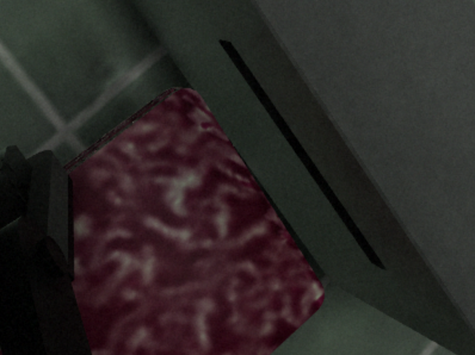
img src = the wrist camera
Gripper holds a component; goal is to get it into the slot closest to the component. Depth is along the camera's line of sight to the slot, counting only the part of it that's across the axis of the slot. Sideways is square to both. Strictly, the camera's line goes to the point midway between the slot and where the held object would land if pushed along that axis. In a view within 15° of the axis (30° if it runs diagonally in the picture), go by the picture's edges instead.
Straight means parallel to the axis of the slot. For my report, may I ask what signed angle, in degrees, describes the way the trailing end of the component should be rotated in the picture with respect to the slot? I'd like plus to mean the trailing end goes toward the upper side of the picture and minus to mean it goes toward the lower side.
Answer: -3°

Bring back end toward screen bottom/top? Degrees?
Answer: Toward screen bottom, 3°

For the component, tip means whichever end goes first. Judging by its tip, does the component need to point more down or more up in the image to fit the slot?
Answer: up

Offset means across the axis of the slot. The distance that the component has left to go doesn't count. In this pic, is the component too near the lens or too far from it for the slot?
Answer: Too far
